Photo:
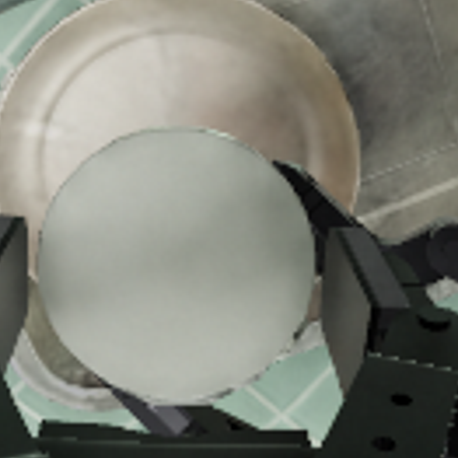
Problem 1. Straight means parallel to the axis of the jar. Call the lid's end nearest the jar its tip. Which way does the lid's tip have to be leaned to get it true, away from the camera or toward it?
Toward
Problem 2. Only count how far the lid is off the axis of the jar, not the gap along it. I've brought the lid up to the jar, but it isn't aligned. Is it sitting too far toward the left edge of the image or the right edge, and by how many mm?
The right edge, 1.3 mm
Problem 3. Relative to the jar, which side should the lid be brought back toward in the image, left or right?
Left
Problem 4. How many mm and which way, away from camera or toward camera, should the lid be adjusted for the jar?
15.4 mm away from the camera.
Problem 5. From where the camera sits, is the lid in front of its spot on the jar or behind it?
in front
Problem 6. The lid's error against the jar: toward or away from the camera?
Toward
